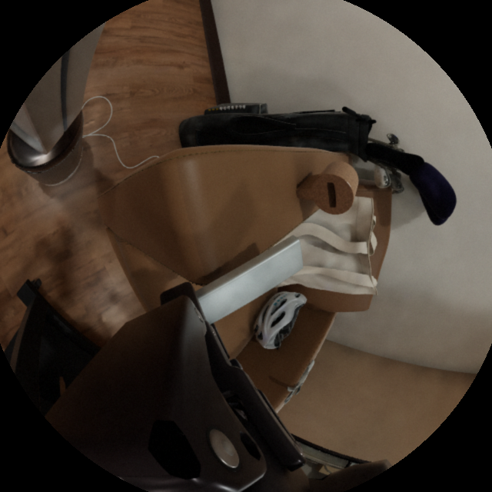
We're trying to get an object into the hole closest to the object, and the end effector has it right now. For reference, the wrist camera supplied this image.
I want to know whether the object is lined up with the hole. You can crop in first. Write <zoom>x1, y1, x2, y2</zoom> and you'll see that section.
<zoom>110, 80, 380, 350</zoom>
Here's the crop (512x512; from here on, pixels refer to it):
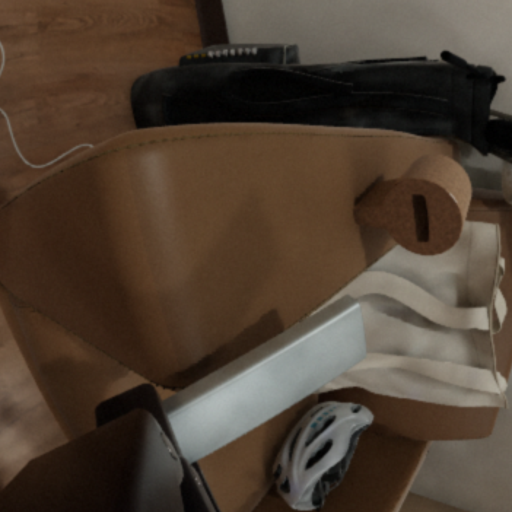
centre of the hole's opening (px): (421, 218)
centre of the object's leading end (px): (359, 328)
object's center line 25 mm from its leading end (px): (303, 364)
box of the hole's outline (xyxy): [411, 194, 429, 242]
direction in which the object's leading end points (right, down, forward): [0.86, -0.48, 0.18]
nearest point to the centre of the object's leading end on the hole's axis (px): (357, 327)
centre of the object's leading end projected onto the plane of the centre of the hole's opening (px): (422, 219)
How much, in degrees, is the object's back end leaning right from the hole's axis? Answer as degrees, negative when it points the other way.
-24.8
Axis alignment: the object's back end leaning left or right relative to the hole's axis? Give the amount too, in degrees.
24.8° left
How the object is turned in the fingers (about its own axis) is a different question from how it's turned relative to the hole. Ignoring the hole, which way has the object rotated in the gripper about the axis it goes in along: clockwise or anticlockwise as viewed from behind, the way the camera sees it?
clockwise
